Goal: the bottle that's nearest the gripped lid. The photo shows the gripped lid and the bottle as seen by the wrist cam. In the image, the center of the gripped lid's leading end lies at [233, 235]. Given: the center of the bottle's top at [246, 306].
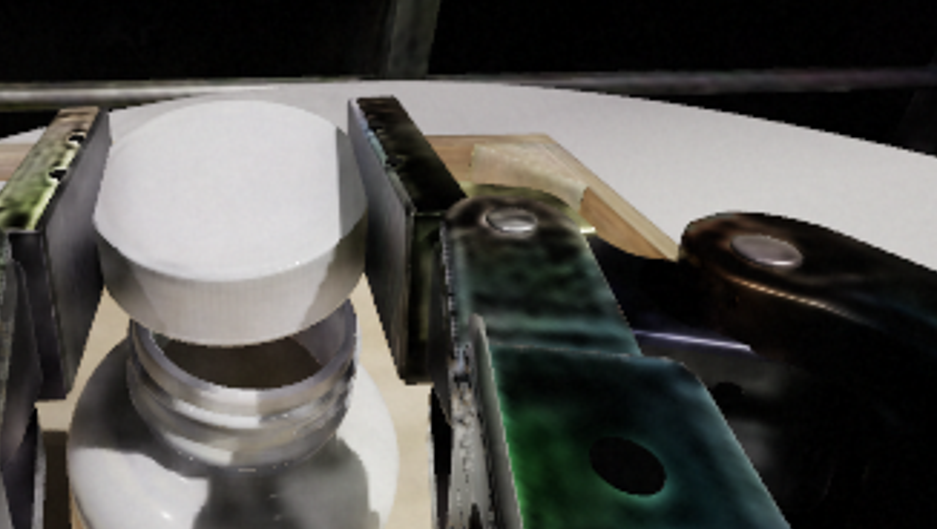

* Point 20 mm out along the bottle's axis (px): [256, 199]
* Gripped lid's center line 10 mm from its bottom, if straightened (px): [238, 178]
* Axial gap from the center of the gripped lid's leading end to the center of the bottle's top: 13 mm
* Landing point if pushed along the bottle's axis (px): [227, 304]
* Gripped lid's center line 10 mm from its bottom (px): [230, 182]

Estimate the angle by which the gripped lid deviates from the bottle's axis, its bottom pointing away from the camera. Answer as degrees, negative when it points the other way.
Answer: 6.5

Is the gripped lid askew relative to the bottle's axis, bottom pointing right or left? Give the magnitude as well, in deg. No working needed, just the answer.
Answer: 6.4° right

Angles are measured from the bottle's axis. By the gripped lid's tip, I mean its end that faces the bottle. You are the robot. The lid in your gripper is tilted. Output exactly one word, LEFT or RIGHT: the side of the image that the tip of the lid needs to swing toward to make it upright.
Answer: LEFT
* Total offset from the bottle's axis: 3 mm
